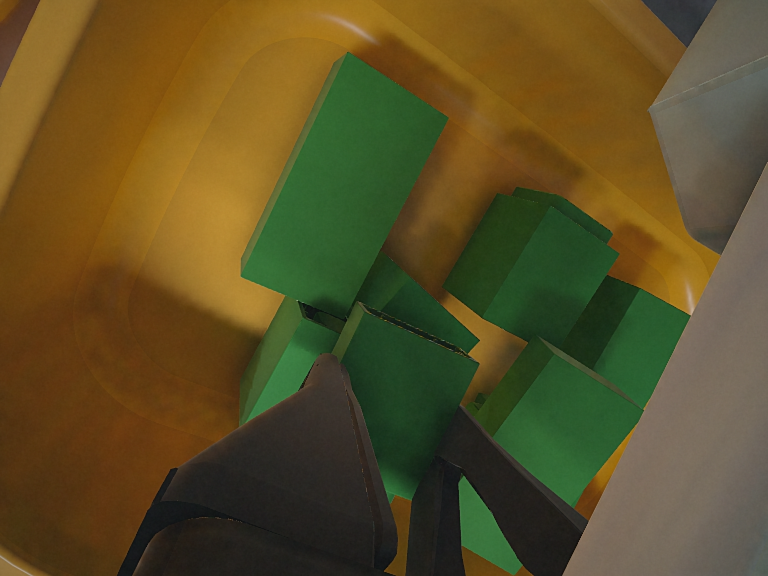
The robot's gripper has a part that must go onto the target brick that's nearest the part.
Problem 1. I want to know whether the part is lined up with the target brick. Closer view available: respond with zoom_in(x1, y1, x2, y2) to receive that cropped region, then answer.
zoom_in(160, 100, 580, 520)
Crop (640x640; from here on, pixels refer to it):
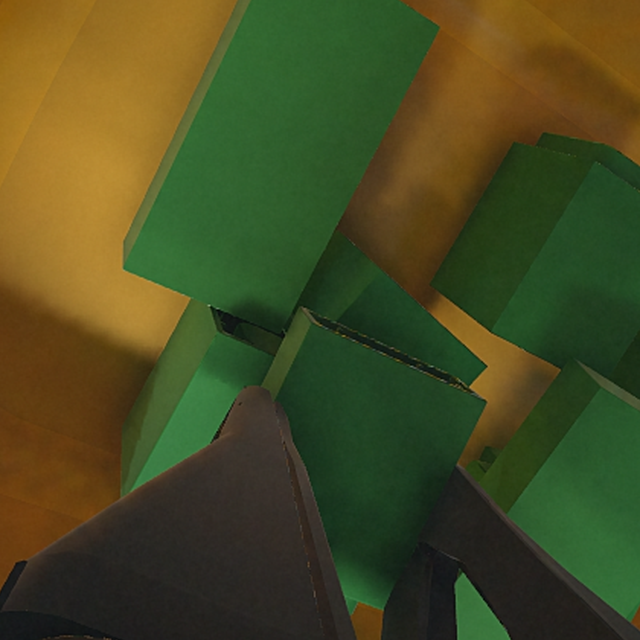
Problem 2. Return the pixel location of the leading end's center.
(332, 438)
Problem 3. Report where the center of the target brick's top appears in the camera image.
(246, 451)
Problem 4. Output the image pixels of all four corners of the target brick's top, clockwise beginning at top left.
(217, 329), (367, 394), (271, 558), (118, 510)
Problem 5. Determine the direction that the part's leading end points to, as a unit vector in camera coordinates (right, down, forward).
[-0.18, -0.14, 0.97]
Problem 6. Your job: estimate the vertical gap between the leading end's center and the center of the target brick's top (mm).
9 mm
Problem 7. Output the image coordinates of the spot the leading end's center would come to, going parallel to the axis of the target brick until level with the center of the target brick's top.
(320, 414)
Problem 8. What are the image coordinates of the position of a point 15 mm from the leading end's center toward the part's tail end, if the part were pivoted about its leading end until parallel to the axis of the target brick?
(357, 484)
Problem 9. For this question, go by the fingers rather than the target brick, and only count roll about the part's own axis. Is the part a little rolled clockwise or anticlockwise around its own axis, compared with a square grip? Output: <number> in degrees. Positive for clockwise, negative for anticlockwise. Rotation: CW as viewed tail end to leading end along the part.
-1.2
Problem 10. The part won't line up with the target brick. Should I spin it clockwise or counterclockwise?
Spin it 2.2° clockwise.
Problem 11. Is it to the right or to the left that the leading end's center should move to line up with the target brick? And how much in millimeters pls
left, 15 mm
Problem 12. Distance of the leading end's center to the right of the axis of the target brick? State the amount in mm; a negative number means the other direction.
15
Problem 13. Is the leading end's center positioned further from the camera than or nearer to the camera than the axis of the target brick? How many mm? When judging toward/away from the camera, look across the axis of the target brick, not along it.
nearer, 1 mm
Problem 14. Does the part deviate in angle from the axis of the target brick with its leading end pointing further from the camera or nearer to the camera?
further
